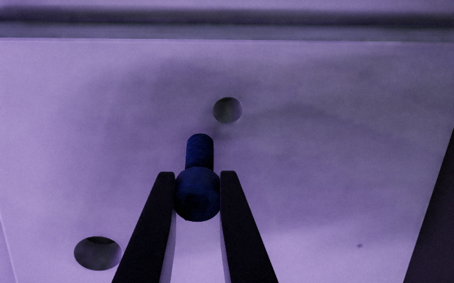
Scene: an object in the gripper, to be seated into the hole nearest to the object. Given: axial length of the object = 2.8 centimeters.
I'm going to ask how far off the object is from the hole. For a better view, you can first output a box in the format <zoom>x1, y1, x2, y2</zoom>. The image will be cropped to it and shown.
<zoom>90, 50, 270, 230</zoom>
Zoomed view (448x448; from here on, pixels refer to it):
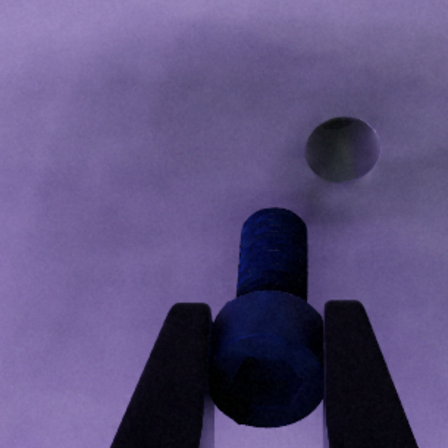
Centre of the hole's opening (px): (343, 150)
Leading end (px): (274, 232)
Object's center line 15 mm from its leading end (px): (270, 304)
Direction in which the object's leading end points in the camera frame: [-0.01, -0.54, 0.84]
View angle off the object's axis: 32.8°
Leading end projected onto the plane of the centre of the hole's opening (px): (272, 208)
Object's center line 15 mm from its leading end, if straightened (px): (280, 304)

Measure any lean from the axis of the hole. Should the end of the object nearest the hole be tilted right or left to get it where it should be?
left

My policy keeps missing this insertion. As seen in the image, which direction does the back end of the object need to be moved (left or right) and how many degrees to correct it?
Right, 4.3 degrees

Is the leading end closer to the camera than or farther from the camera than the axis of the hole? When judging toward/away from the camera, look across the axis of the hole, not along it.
Farther

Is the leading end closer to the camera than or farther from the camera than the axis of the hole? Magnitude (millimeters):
6.9 mm farther
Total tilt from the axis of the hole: 4.3°
